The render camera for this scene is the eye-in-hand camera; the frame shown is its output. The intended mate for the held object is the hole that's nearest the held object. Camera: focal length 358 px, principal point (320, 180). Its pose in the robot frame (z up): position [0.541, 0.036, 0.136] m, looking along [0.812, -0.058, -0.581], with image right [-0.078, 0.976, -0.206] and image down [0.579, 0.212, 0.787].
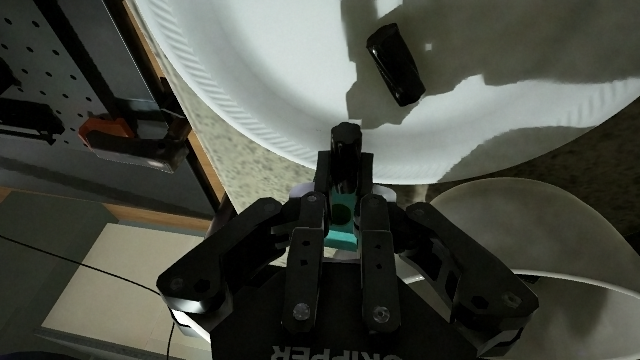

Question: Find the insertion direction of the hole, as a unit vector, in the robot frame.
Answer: [0.99, 0.15, 0.00]
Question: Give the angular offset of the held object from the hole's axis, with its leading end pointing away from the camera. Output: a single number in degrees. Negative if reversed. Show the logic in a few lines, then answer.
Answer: Leading end at (344, 185)
30 mm back along its center line: (344, 148)
If it were straight, that would be at (344, 150)
The difference has a component of 2.8 px away from the camera
At about 1.44 px/mm, that's 2.8 / 1.44 = 1.9 mm
Its rear end leans asin(1.9 / 30) = 4° that way, so its leading end points toward the camera
So: -4
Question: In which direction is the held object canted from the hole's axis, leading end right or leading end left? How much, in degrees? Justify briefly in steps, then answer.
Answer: Leading end at (344, 185)
30 mm back along its center line: (344, 148)
If it were straight, that would be at (344, 150)
The difference has a component of 0.7 px right
At about 1.94 px/mm, that's 0.7 / 1.94 = 0.4 mm
Its rear end leans asin(0.4 / 30) = 1° that way, so its leading end points left
So: Left, 1°
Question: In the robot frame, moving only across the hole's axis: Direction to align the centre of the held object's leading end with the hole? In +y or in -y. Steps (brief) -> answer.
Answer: Move right ≈ -4.3 mm, along [-0.15, 0.97, -0.20]
Move away from the camera ≈ 4.0 mm, along [0.03, -0.20, -0.98]
y: -4.3 × 0.97 + 4.0 × -0.2 = -5.0 mm
So: -y
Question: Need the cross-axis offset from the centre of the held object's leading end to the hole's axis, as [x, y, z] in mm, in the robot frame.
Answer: [0.7, -5.0, -3.1]
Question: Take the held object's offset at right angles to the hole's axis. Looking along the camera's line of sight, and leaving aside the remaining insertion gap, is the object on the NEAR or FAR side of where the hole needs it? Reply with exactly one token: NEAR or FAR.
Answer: NEAR
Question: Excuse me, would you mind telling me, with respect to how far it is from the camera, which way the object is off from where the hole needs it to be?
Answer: Too near the camera
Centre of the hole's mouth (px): (339, 214)
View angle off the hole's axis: 32°
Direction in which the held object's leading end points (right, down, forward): [0.06, 0.65, 0.75]
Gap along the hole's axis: 37.9 mm
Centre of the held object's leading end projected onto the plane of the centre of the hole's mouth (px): (345, 219)
